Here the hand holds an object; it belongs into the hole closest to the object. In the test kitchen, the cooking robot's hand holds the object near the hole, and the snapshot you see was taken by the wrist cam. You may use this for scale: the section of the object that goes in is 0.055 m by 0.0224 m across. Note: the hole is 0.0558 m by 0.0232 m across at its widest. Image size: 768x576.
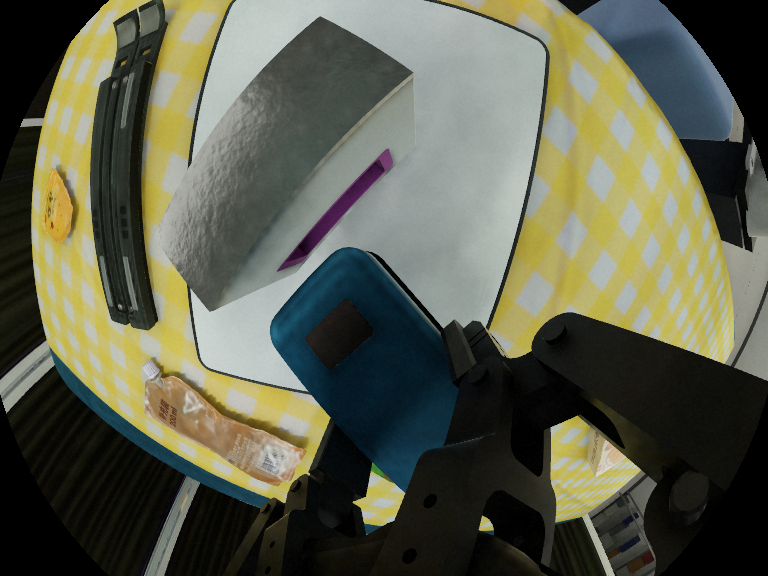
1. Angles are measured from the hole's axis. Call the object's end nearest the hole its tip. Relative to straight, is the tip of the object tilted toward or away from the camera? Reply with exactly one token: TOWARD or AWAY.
AWAY
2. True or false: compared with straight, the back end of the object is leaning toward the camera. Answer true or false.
true
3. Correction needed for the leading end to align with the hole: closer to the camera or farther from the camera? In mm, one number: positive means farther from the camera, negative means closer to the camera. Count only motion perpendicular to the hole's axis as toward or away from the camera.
1.8
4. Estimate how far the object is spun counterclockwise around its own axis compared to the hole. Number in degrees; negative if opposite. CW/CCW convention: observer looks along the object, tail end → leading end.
0
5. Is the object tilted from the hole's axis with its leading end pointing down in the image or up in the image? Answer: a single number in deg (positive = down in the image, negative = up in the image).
-5
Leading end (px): [312, 284]
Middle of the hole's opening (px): [336, 212]
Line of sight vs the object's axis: 72°
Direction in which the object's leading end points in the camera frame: [-0.65, -0.75, 0.14]
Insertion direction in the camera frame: [-0.71, -0.70, -0.08]
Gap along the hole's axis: 14.8 mm
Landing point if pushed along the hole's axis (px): [288, 259]
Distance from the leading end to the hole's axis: 28.3 mm
